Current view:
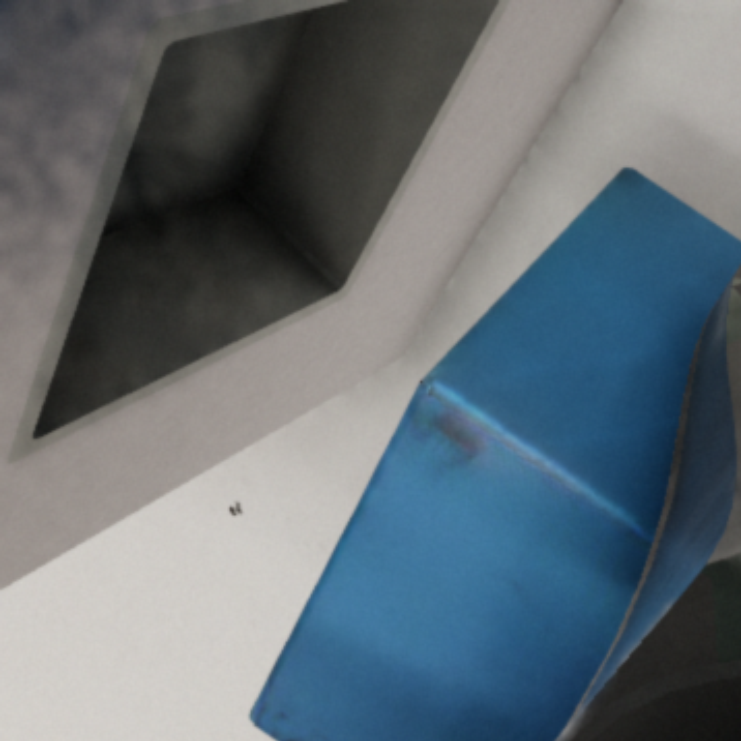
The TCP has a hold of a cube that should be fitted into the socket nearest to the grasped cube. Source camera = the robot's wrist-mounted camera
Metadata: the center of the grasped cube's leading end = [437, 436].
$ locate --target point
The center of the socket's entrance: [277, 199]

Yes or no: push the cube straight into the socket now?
No. Tilt the cube's tail end 10.8 deg down in the image and 4.8 deg towards the camera, pivoting on its leading end. Move the cube 5.8 mm up in the image. Then push it straight in.
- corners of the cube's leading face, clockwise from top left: [627, 160], [449, 469], [242, 722], [417, 379]
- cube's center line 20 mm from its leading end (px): [598, 545]
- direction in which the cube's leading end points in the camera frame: [-0.83, -0.56, 0.00]
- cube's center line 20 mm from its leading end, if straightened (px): [575, 573]
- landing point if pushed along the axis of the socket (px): [240, 239]
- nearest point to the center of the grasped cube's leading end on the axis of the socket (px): [477, 396]
